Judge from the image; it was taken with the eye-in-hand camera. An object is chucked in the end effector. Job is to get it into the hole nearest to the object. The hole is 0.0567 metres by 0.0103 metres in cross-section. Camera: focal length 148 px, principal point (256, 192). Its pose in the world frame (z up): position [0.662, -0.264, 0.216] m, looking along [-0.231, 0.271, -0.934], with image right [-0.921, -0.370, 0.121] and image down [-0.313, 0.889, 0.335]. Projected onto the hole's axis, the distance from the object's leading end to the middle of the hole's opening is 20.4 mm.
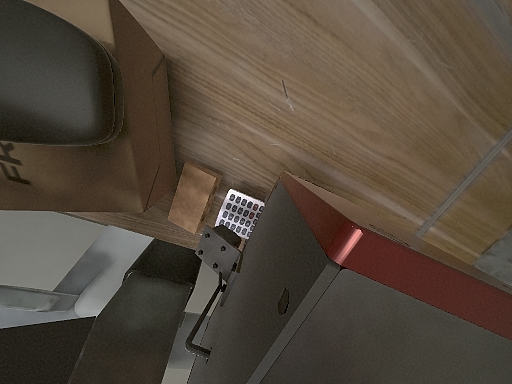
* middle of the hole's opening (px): (208, 204)
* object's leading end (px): (221, 207)
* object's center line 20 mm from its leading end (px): (236, 213)
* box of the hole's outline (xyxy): [201, 186, 216, 222]
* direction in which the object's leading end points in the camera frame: [-0.91, -0.39, -0.11]
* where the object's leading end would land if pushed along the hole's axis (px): (207, 199)
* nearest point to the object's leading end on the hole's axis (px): (222, 211)
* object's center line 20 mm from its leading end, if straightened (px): (235, 214)

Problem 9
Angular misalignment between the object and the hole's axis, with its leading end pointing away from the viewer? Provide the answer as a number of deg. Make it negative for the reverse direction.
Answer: -9.9

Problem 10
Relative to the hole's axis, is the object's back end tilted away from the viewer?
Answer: yes

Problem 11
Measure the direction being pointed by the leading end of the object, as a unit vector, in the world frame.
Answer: [0.99, -0.04, -0.13]

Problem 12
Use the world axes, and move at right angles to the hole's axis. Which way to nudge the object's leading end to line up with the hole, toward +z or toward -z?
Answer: -z

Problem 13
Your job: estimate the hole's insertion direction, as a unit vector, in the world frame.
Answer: [0.95, -0.04, -0.32]

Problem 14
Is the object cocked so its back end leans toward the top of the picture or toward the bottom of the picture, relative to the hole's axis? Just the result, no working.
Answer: up

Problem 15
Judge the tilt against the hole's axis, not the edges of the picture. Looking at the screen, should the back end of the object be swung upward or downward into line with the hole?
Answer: downward

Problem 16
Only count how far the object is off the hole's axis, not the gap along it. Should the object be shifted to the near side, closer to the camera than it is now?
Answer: No

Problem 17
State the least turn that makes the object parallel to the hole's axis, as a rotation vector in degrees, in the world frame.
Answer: [0, 11, 0]
